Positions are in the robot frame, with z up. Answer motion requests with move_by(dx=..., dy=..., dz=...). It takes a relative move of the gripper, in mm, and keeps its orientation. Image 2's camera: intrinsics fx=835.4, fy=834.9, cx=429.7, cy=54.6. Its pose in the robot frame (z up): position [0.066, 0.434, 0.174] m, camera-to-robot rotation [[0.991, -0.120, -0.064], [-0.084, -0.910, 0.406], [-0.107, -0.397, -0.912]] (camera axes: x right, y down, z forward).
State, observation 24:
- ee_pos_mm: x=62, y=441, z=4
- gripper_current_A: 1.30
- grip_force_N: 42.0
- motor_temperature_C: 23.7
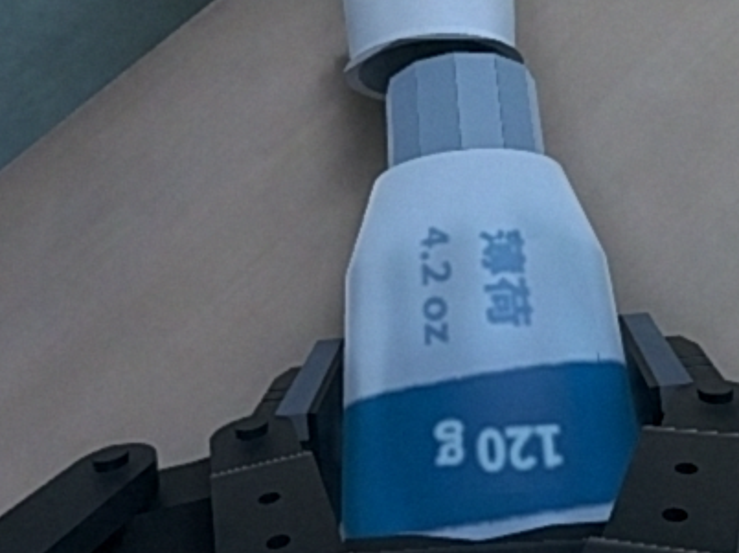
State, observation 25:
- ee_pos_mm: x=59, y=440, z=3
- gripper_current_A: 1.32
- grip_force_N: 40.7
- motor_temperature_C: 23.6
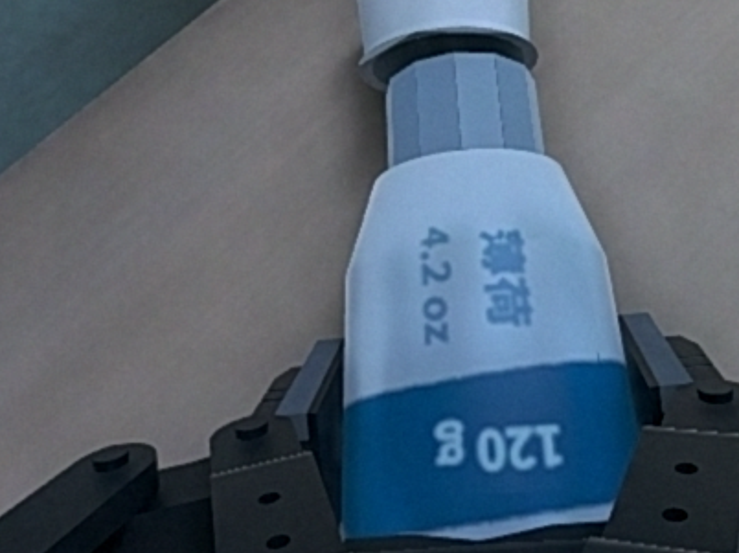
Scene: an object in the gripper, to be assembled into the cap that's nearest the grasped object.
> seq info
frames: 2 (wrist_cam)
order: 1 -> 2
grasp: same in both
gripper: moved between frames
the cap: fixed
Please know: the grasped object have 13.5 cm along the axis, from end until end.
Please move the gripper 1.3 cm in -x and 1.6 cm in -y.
move_by(dx=-13, dy=-16, dz=0)
